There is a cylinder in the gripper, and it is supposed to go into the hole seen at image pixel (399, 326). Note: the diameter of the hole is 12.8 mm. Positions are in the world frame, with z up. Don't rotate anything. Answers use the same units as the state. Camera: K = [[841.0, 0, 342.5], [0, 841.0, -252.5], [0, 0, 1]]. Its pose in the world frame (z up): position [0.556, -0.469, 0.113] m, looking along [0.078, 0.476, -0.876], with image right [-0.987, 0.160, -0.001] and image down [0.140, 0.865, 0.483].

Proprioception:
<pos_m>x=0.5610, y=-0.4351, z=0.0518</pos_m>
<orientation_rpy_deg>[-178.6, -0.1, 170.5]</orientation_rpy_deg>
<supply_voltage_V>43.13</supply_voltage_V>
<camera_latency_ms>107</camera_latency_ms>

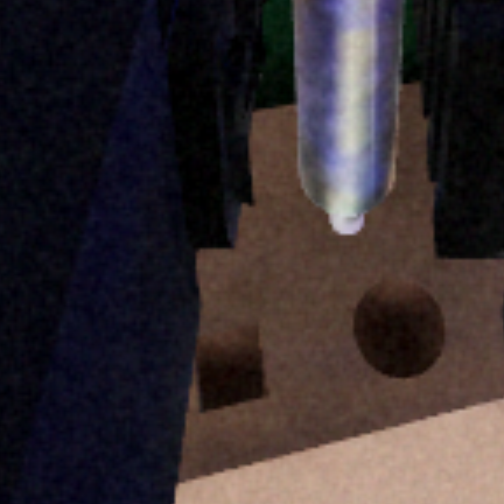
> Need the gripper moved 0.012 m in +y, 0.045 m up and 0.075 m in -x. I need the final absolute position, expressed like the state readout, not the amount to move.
x=0.4860, y=-0.4231, z=0.0968
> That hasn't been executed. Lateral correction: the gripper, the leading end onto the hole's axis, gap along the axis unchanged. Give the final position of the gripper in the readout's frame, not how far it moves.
x=0.5532, y=-0.4337, z=0.0479
